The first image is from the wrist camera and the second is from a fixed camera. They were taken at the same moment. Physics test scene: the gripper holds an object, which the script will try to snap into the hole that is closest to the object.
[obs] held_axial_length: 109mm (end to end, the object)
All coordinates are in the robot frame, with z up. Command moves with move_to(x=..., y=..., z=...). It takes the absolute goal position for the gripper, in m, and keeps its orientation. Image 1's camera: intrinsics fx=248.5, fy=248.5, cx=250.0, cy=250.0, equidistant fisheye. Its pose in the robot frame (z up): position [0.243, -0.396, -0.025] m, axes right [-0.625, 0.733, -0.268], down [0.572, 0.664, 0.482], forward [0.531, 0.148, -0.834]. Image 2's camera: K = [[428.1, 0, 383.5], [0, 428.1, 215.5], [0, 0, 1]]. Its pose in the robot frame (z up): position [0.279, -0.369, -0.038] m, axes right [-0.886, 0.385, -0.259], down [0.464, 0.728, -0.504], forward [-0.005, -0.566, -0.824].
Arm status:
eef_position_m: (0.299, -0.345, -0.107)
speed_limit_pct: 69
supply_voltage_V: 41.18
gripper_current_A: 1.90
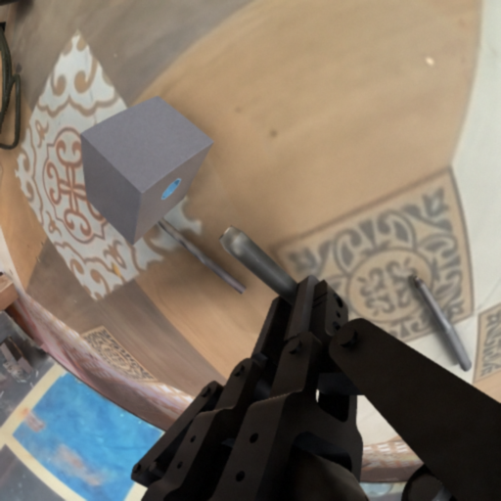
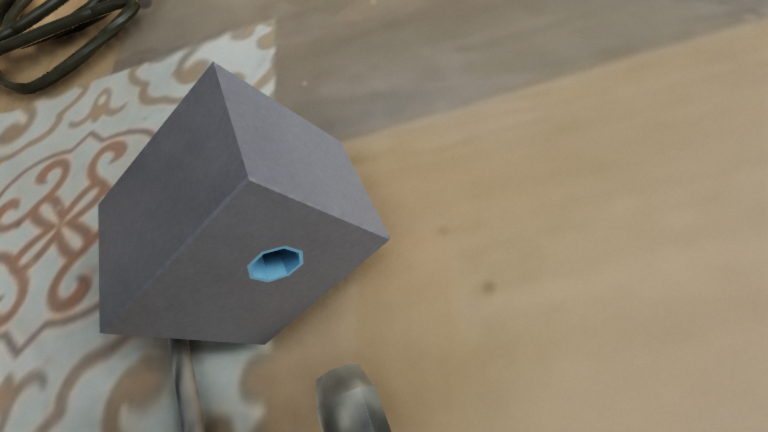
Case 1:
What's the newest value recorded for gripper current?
1.90 A
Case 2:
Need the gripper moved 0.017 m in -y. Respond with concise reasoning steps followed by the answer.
Now at (0.299, -0.345, -0.107)
Move by (0.000, -0.017, 0.000)
x: 0.299 + 0.000 = 0.299
y: -0.345 - 0.017 = -0.362
z: -0.107 + 0.000 = -0.107
=> move_to(x=0.299, y=-0.362, z=-0.107)
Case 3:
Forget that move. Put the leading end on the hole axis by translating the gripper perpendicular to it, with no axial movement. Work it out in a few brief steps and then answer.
Now at (0.299, -0.345, -0.107)
Move by (0.007, 0.000, -0.007)
x: 0.299 + 0.007 = 0.306
y: -0.345 + 0.000 = -0.345
z: -0.107 - 0.007 = -0.114
=> move_to(x=0.306, y=-0.345, z=-0.114)
